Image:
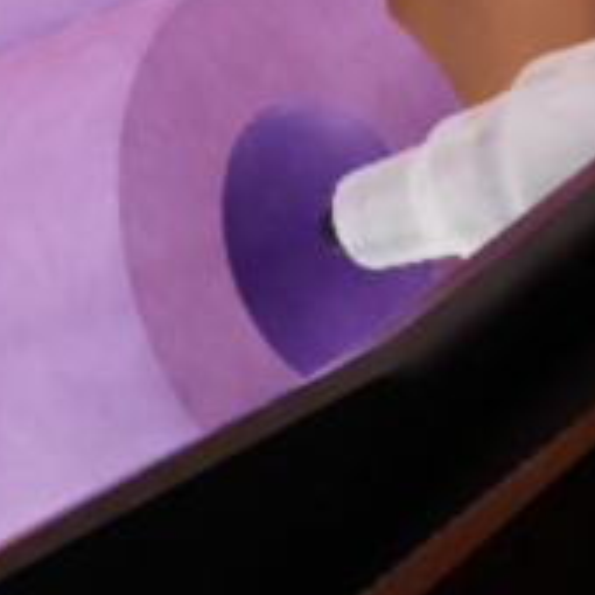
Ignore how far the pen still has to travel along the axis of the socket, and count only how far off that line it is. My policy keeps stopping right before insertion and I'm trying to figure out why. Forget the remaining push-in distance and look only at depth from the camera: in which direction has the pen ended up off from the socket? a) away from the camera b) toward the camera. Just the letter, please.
b
